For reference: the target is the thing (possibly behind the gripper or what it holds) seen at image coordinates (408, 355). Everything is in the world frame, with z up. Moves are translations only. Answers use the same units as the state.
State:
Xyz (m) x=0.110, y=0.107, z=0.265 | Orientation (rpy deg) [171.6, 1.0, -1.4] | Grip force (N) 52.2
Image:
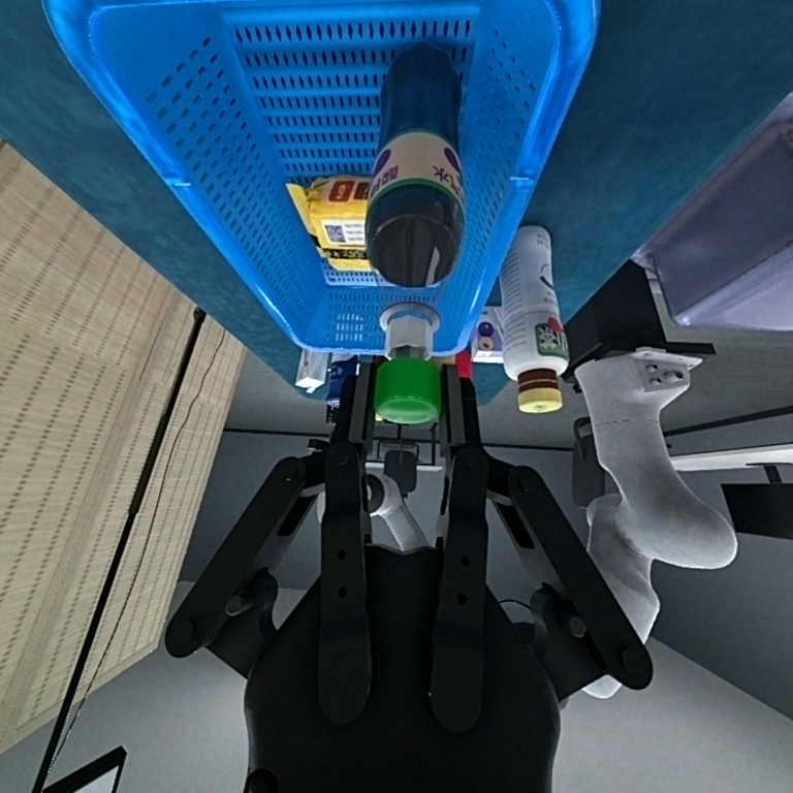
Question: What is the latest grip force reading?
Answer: 52.2 N
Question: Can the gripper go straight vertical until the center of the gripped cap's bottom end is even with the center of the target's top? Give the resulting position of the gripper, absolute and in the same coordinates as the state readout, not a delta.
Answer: x=0.110, y=0.107, z=0.250
